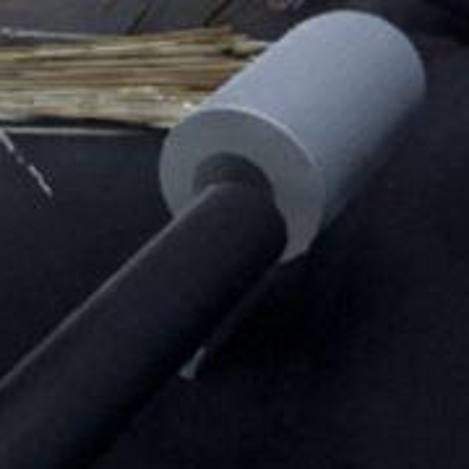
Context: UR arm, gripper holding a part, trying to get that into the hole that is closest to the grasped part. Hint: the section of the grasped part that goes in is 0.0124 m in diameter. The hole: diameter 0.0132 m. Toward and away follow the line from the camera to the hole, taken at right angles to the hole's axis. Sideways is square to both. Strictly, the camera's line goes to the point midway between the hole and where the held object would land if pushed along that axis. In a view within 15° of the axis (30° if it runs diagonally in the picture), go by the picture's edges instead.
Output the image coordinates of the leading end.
(238, 227)
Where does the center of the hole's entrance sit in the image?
(232, 194)
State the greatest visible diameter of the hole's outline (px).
91
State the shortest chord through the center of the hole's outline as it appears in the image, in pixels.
70
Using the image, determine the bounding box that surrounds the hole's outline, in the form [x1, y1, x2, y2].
[192, 152, 276, 232]
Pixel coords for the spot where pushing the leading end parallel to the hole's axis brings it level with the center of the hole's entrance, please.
(287, 178)
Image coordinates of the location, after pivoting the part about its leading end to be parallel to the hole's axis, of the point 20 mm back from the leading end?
(137, 329)
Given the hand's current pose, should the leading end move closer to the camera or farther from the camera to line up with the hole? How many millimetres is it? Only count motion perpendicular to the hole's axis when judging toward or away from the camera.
8.1 mm farther
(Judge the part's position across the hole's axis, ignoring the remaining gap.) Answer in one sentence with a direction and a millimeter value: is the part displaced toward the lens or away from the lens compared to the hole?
It is displaced 8.1 mm toward the lens.
